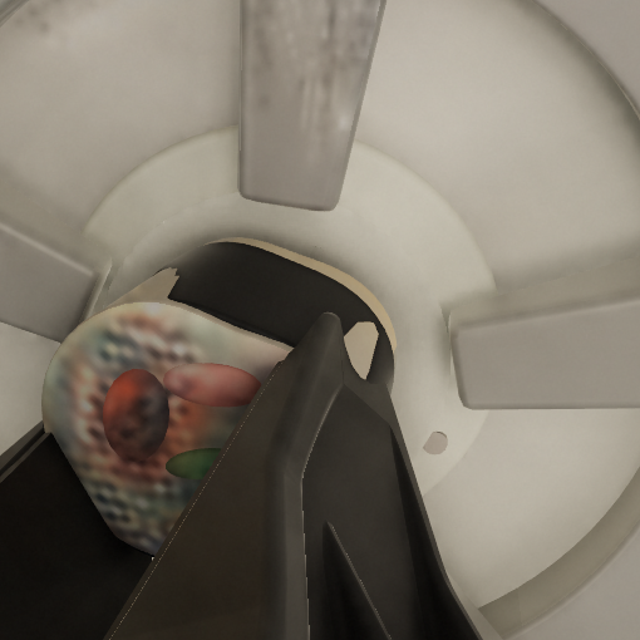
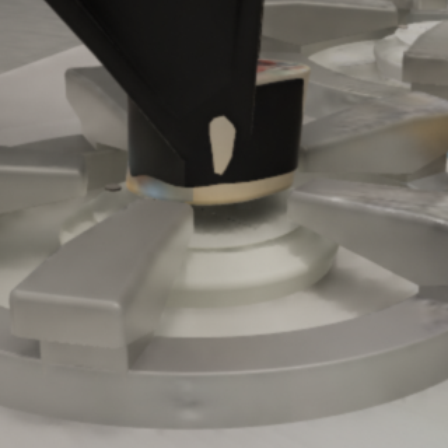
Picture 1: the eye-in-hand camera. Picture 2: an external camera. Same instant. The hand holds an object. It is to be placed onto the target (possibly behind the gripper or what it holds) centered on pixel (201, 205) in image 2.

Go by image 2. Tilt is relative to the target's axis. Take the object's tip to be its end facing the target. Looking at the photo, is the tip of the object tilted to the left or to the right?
To the right.
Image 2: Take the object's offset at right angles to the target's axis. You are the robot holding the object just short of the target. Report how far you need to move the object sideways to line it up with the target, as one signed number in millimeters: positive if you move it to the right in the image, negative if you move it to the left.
-1.8 mm
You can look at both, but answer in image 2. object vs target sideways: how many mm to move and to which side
1.8 mm, left
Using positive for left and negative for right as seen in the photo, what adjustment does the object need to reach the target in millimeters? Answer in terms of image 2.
+1.8 mm
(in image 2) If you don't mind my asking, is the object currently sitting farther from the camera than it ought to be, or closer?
closer
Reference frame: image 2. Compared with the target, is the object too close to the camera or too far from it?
Too close
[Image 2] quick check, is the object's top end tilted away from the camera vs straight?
yes
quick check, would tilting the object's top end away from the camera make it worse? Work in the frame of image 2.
yes
